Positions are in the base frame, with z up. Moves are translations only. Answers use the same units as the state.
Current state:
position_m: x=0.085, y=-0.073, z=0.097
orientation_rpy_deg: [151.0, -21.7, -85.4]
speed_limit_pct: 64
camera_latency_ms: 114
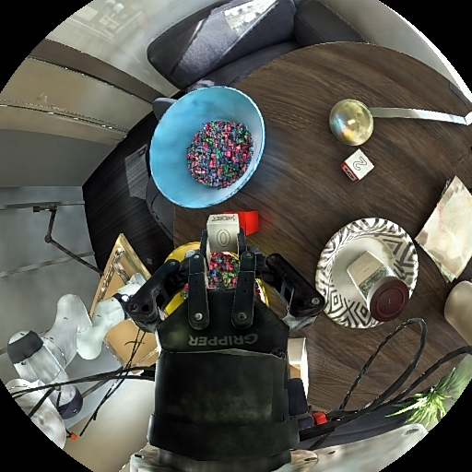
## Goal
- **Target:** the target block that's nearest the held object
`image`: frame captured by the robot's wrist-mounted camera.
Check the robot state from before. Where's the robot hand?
x=0.085, y=-0.073, z=0.097
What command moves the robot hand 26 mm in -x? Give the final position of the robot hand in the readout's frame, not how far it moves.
x=0.059, y=-0.073, z=0.097
